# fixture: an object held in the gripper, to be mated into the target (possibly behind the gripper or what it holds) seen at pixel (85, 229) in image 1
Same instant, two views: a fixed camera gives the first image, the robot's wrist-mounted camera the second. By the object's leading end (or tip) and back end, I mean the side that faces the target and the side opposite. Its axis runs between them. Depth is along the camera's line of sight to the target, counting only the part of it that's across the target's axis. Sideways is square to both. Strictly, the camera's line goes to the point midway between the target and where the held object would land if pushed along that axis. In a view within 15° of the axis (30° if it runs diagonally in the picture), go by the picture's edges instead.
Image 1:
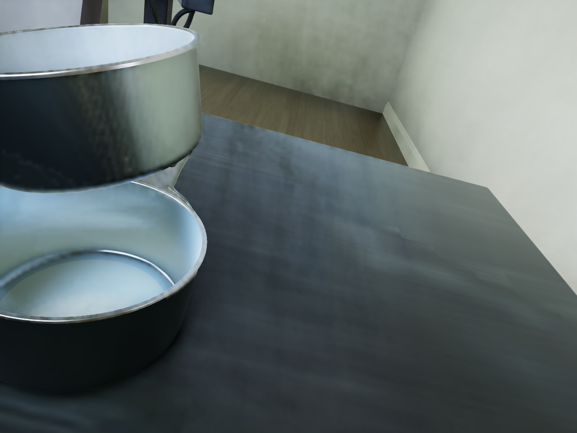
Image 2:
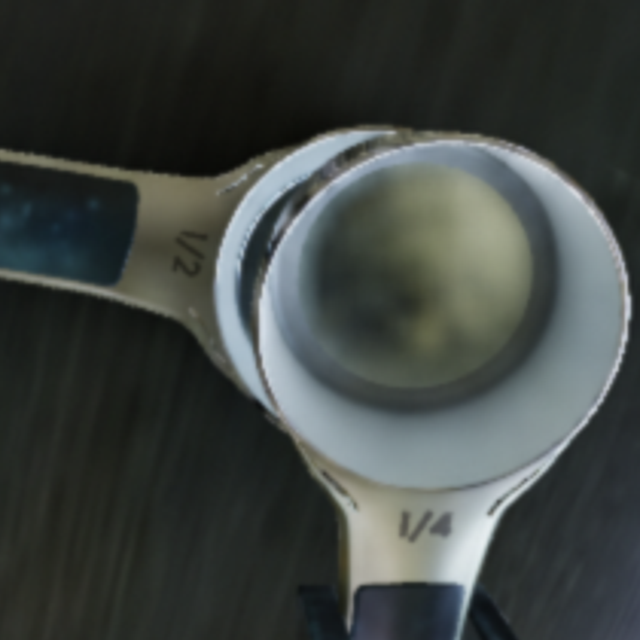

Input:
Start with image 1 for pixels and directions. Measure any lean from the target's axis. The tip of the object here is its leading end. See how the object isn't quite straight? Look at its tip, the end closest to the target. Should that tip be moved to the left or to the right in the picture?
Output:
Left
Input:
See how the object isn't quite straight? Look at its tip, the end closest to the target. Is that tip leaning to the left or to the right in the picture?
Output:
Right
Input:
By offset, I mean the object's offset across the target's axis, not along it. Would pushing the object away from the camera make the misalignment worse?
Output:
No
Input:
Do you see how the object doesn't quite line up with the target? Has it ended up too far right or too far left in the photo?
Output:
It's ended up too far right.
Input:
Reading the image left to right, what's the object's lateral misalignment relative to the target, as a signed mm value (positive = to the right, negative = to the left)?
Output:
+4 mm
